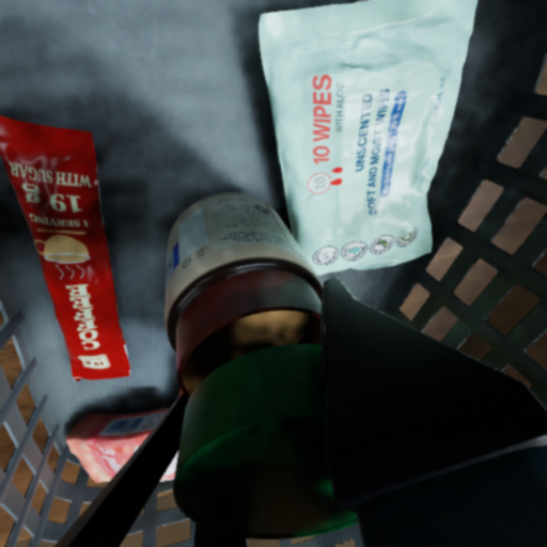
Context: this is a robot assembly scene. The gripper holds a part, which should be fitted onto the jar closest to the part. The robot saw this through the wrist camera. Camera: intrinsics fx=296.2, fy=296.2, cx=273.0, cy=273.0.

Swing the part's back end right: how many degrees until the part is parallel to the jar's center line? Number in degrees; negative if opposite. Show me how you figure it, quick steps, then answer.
Leading end at (290, 418)
20 mm back along its center line: (300, 488)
If it were straight, that would be at (312, 489)
The difference has a component of 11.6 px left
At about 3.69 px/mm, that's 11.6 / 3.69 = 3.1 mm
Its back end leans asin(3.1 / 20) = 9° that way, so its leading end points right
Final answer: +9
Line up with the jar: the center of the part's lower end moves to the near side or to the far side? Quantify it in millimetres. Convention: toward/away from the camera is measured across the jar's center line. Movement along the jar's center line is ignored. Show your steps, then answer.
Leading end at (290, 418), jar at (262, 365)
Gap along the axis ≈ 18.8 mm
Pushed straight on, it lands at (275, 369)
Its miss has a component of 7.6 px to the far side
Scale that way ≈ 1.5 px/mm
Offset = 7.6 / 1.5 = 5.1 mm
Final answer: 5.1 mm to the near side
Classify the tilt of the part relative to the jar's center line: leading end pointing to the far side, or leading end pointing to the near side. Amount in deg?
10° to the far side
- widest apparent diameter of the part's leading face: 208 px
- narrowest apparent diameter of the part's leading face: 126 px
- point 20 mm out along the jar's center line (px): (278, 420)
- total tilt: 13°
